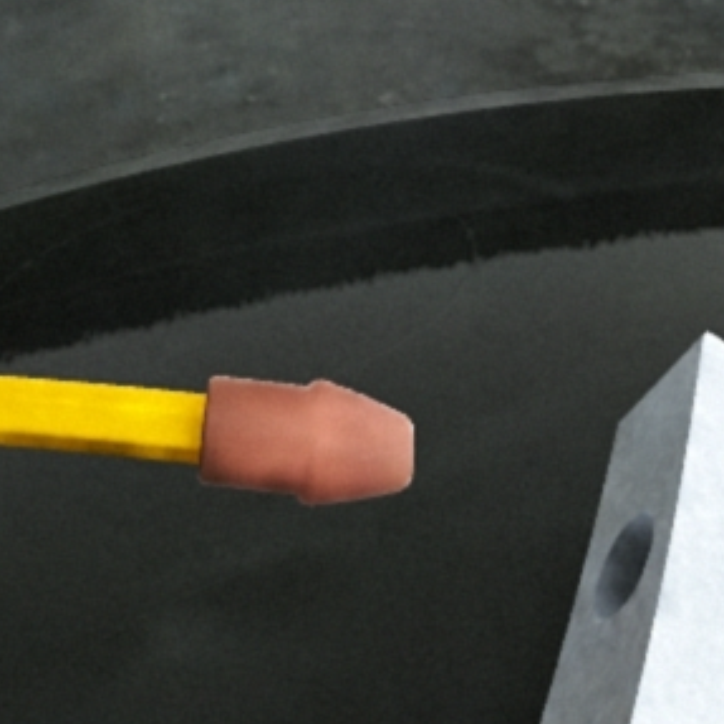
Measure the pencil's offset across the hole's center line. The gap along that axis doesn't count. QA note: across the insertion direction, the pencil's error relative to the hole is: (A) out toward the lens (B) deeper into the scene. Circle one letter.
A
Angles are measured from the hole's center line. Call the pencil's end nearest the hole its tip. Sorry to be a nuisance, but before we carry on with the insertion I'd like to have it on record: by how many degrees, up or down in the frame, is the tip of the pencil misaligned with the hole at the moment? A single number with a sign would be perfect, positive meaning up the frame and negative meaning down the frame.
+19.2°
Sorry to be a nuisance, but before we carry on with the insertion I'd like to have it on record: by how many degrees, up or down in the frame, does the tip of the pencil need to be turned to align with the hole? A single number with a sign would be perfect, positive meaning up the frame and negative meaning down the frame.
-19.2°
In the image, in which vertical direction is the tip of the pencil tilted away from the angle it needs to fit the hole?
Up
